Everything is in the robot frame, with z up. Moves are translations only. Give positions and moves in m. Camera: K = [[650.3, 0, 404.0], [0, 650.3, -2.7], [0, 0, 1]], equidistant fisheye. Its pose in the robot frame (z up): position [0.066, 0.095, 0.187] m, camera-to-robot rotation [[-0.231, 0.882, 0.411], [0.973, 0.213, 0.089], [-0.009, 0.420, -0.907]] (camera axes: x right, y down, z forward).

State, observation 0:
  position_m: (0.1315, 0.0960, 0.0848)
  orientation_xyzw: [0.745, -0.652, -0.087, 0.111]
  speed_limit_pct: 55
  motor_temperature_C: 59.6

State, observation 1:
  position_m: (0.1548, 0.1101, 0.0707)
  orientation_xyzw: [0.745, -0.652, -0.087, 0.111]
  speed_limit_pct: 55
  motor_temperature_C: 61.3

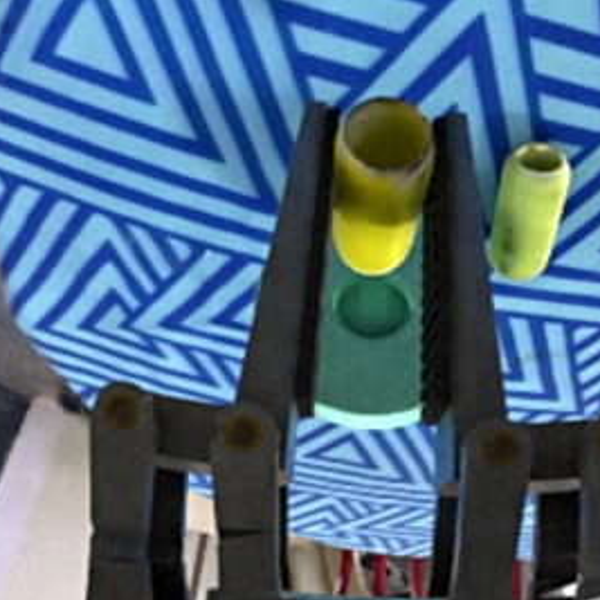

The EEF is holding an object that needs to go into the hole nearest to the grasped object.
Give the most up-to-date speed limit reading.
55%
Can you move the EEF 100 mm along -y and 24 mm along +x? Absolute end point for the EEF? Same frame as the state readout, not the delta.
(0.1788, 0.0101, 0.0707)
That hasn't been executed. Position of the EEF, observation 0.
(0.1315, 0.0960, 0.0848)
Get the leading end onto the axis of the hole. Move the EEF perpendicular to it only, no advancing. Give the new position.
(0.1556, 0.1106, 0.0737)
